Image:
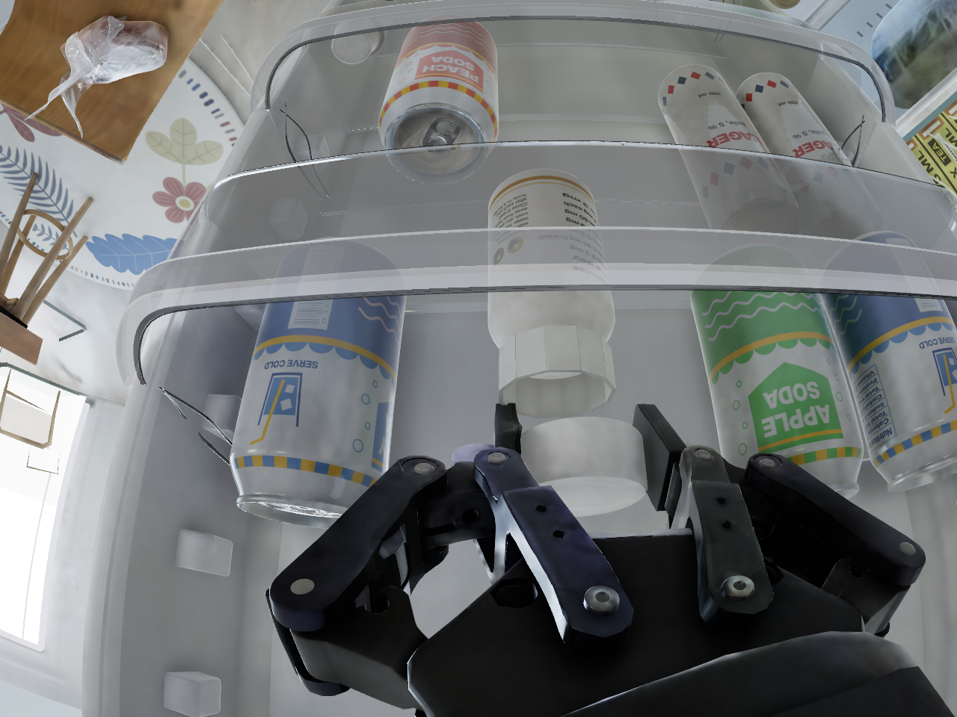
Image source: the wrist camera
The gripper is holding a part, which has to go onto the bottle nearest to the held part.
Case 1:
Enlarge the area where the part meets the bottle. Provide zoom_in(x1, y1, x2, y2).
zoom_in(420, 300, 700, 580)
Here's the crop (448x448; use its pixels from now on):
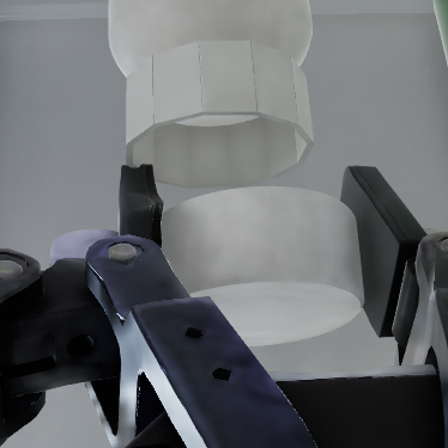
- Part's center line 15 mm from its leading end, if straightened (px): (254,303)
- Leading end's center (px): (251,234)
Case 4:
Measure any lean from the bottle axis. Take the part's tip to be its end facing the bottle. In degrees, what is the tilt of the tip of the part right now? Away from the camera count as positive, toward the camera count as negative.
+6°
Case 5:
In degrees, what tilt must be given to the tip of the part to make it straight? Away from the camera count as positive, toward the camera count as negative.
-6°
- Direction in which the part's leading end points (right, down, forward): [0.03, -0.82, 0.57]
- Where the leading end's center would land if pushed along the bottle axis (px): (248,178)
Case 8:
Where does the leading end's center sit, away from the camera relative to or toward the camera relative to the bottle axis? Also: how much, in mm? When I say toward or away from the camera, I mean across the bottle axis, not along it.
Away, 13.8 mm
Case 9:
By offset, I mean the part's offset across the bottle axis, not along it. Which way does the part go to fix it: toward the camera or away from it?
Toward the camera, 13.8 mm.
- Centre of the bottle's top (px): (218,154)
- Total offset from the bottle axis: 14.9 mm
